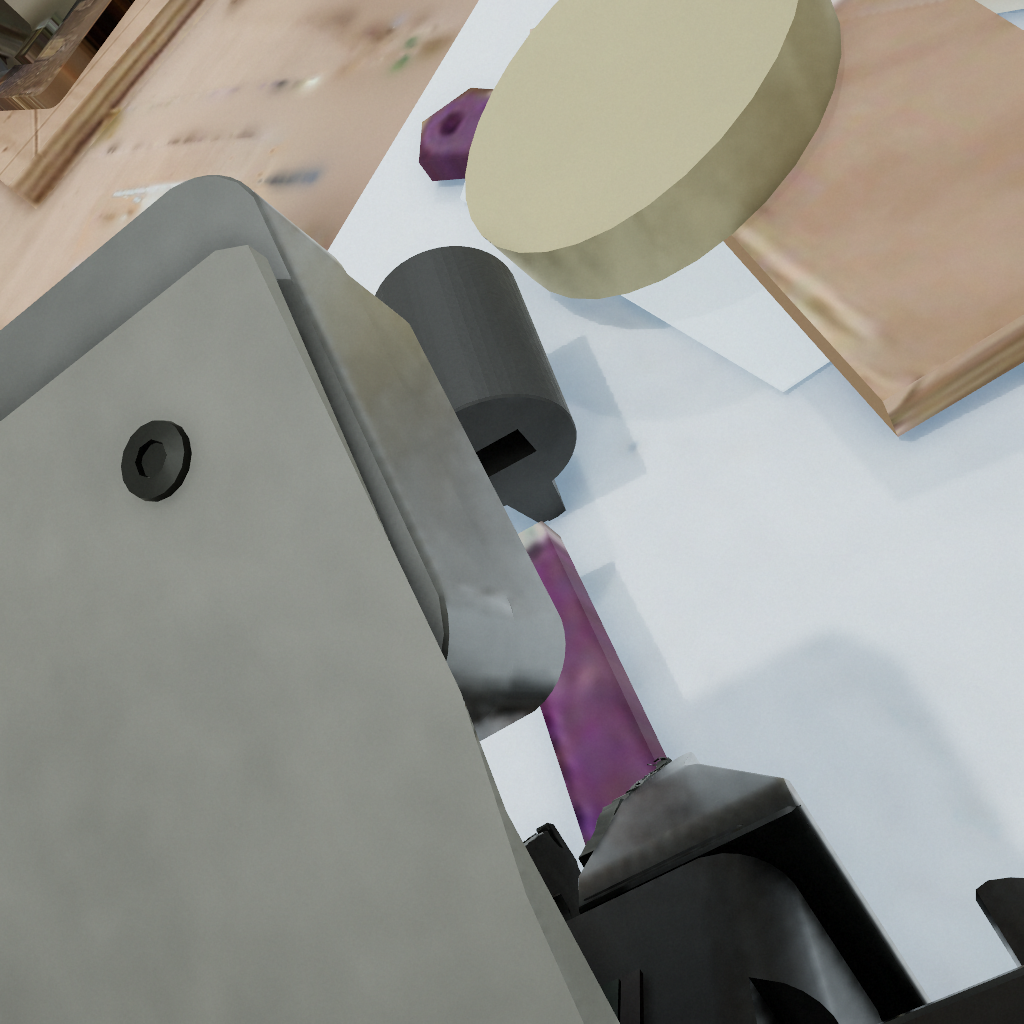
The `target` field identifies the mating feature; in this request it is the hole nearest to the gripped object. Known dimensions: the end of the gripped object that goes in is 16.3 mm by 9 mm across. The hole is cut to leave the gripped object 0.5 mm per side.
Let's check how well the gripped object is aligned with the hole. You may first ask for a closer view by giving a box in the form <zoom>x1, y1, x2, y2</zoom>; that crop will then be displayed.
<zoom>290, 360, 710, 780</zoom>
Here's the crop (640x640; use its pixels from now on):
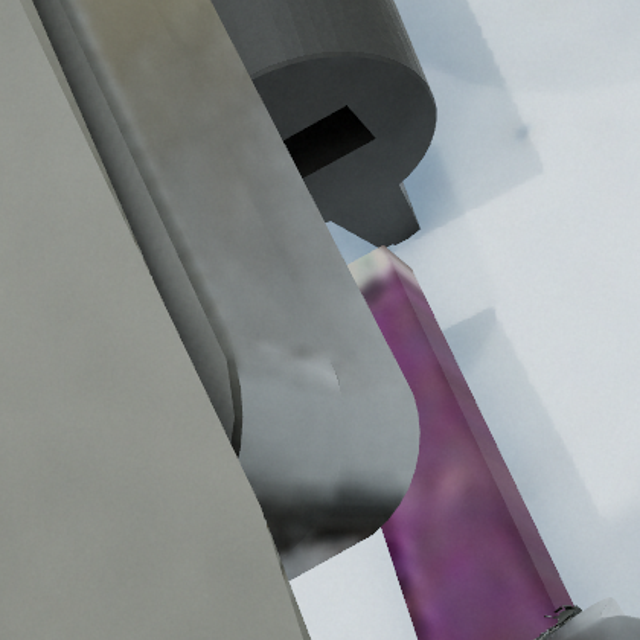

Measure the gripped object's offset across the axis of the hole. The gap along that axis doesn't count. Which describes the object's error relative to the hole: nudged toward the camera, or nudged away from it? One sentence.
It's nudged away from the camera.

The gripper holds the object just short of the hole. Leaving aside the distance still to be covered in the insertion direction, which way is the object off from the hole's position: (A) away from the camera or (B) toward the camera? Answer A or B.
A

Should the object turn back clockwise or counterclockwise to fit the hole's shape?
clockwise

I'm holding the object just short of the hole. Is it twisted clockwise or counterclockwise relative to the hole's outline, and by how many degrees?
Counterclockwise, 3 degrees.

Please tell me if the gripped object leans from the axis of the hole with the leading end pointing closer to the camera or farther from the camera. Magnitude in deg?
farther, 1°

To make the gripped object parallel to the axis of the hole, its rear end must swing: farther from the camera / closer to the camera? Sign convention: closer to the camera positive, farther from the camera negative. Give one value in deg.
-1

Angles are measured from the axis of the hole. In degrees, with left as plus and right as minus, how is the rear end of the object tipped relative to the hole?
-3°
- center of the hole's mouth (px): (311, 149)
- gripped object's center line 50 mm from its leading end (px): (484, 595)
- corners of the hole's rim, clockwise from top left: (245, 161), (346, 105), (376, 138), (278, 191)
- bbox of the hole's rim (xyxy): [245, 105, 376, 191]
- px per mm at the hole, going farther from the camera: 4.2
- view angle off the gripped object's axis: 57°
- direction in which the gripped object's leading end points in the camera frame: [-0.30, -0.76, 0.57]
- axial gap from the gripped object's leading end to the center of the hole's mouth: 17.6 mm
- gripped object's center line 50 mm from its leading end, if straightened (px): (464, 604)
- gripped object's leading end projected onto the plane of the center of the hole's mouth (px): (326, 184)
